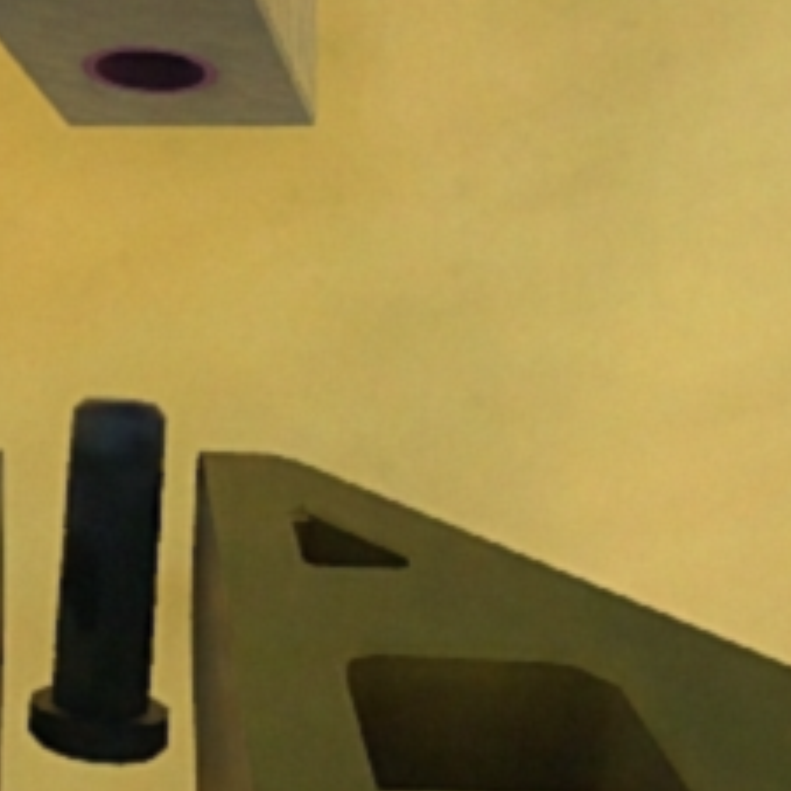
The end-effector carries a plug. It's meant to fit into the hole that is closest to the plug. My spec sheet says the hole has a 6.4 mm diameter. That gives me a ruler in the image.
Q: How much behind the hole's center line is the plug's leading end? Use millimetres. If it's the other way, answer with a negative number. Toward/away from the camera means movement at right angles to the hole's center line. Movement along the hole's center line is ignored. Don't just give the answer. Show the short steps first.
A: Leading end at (120, 401), hole at (149, 71)
Gap along the axis ≈ 17.3 mm
Pushed straight in, it lands at (139, 95)
Its miss has a component of 25.5 px away from the viewer
Scale that way ≈ 5.81 px/mm
Offset = 25.5 / 5.81 = 4.4 mm
Answer: 4.4
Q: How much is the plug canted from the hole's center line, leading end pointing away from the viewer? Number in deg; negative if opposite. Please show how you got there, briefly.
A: If it were straight, the plug would be seen about 81° from end-on
It's seen about 95° from end-on
Its rear end leans 95 - 81 = 14° away from the viewer, so its leading end points toward the viewer
Answer: -14
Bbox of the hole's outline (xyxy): [94, 51, 206, 90]
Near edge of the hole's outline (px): (151, 51)
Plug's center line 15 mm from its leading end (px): (99, 706)
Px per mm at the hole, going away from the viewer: 6.1
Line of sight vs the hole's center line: 70°
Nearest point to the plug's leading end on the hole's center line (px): (131, 387)
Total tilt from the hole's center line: 14°
